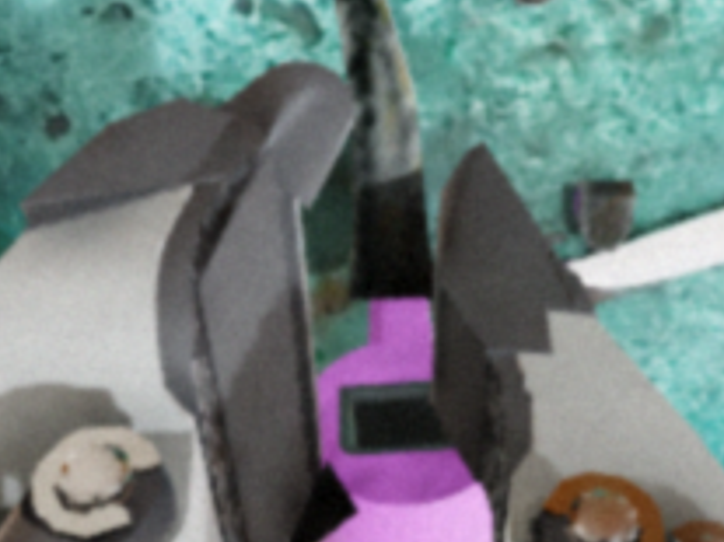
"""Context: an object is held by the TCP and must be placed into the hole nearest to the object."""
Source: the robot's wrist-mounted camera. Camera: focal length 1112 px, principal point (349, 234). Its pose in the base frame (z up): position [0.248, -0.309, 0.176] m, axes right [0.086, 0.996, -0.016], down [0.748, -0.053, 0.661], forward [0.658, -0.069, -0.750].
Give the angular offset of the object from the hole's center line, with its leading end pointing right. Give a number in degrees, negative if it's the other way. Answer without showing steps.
0
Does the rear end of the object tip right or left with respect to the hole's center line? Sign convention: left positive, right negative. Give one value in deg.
0
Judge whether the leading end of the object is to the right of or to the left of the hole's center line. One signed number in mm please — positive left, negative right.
0.4
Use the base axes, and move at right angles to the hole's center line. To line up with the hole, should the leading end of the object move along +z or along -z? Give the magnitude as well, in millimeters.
3.6 mm -z
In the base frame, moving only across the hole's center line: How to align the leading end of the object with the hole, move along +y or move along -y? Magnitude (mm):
0.2 mm +y
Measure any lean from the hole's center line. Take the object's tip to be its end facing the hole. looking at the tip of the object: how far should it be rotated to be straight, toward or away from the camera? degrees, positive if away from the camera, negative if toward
+11°
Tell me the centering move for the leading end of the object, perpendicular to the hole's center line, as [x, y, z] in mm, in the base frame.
[0.0, 0.2, -3.6]
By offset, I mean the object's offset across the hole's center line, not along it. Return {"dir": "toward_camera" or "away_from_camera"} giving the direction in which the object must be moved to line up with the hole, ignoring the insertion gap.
{"dir": "away_from_camera"}
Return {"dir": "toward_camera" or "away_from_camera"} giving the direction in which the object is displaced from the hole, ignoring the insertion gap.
{"dir": "toward_camera"}
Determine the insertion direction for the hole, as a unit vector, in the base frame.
[1.00, 0.00, 0.00]
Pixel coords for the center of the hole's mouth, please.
(405, 416)
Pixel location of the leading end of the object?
(392, 293)
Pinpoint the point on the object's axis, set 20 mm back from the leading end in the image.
(379, 144)
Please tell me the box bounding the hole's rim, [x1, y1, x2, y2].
[349, 384, 462, 448]
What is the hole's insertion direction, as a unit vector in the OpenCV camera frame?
[0.09, 0.75, 0.66]
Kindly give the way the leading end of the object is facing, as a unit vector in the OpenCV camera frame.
[0.09, 0.86, 0.50]
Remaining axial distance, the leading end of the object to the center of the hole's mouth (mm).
27.4 mm
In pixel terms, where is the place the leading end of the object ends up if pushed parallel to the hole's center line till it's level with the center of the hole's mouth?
(404, 436)
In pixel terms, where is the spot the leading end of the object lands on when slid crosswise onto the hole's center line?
(393, 273)
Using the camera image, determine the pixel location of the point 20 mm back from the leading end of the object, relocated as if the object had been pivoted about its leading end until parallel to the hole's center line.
(381, 162)
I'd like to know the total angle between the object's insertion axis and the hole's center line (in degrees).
11
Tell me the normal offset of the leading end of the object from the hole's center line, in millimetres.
3.6
